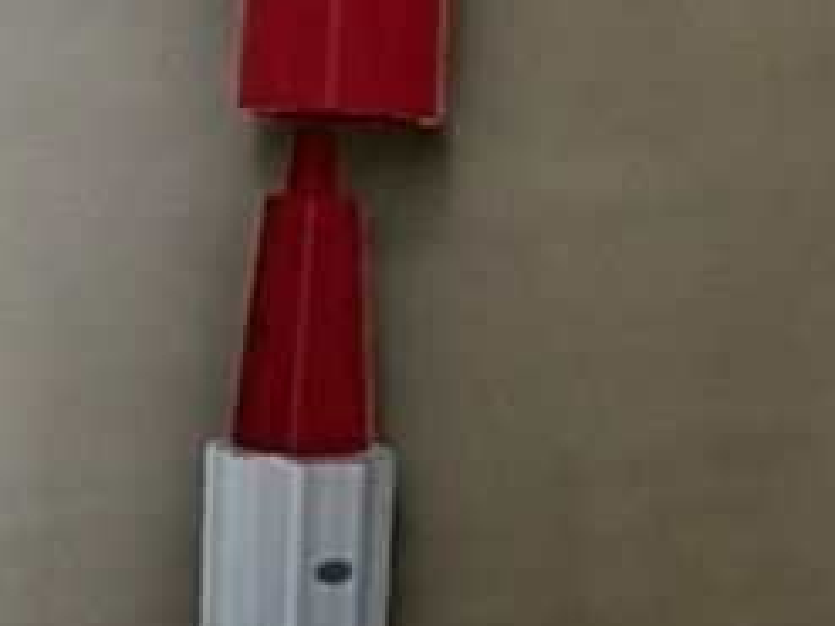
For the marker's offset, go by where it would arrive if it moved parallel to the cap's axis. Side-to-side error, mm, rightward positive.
-1.7 mm
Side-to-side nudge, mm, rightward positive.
1.7 mm
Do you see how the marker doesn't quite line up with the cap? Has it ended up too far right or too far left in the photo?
It's ended up too far left.
